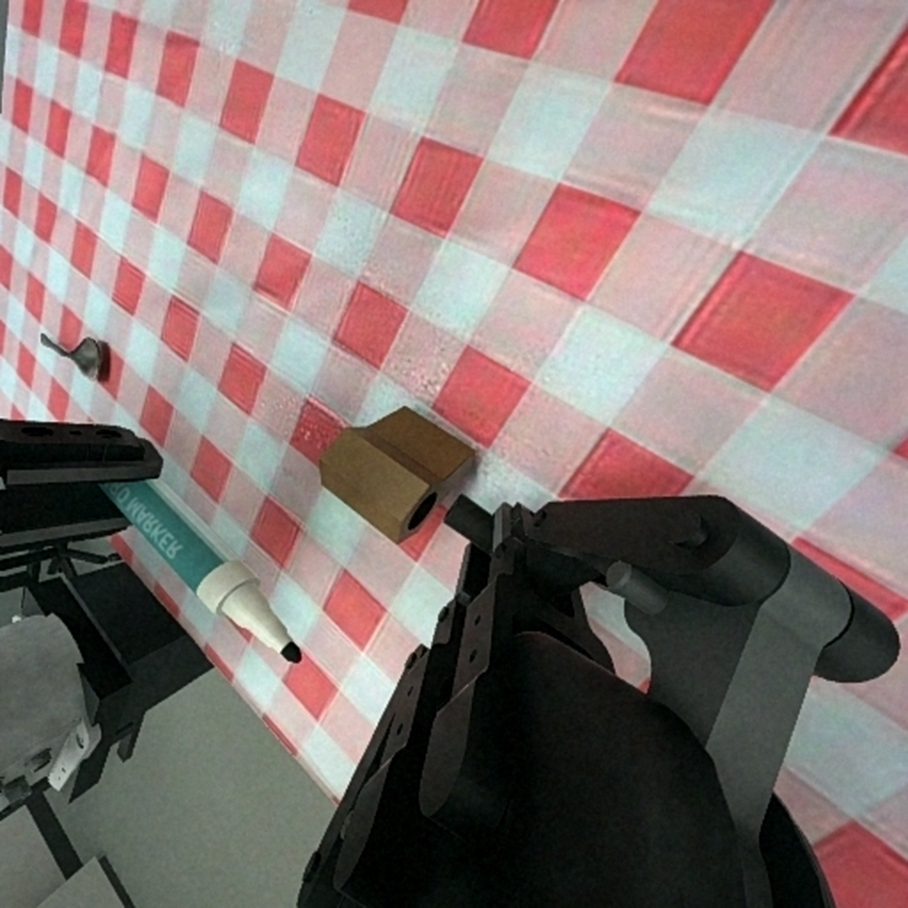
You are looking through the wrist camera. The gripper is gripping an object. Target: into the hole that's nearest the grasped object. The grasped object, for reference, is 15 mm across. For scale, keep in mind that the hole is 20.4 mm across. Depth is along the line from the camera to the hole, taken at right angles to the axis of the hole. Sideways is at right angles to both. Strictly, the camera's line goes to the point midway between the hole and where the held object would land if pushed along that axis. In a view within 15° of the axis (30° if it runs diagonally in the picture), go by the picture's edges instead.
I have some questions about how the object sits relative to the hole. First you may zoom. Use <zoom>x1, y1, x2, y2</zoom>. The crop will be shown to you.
<zoom>370, 410, 550, 590</zoom>
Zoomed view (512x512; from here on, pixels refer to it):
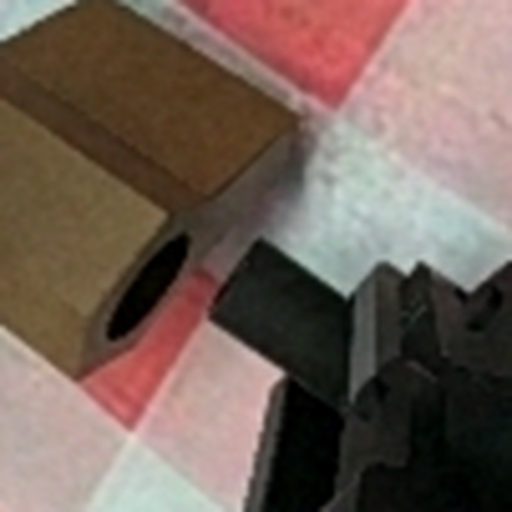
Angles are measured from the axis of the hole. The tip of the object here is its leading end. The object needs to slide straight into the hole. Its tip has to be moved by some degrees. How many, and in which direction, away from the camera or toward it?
16 degrees, away from the camera.
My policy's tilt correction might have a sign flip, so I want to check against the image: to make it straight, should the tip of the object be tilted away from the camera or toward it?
The tip should be tilted away from the camera.
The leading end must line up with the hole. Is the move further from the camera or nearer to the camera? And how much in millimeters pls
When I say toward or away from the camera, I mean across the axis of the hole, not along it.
Unclear from this view: probably between 1.0 mm nearer and 12.0 mm further. A closer look or another angle would help.
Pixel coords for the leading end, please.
(233, 276)
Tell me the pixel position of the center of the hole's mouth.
(150, 287)
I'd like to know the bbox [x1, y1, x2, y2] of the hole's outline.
[106, 233, 190, 342]
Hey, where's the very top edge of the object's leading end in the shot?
(261, 235)
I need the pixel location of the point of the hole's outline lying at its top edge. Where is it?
(188, 234)
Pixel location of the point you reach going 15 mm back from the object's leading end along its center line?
(314, 334)
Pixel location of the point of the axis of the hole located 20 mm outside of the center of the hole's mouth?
(253, 363)
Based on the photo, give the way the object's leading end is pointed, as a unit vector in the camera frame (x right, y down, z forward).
[-0.82, -0.58, 0.01]
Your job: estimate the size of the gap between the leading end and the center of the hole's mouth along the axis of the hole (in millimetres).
10.7 mm
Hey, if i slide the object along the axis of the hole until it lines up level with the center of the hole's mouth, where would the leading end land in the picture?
(176, 236)
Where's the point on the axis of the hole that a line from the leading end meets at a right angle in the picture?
(204, 327)
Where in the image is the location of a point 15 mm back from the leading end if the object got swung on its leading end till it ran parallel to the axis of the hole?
(315, 334)
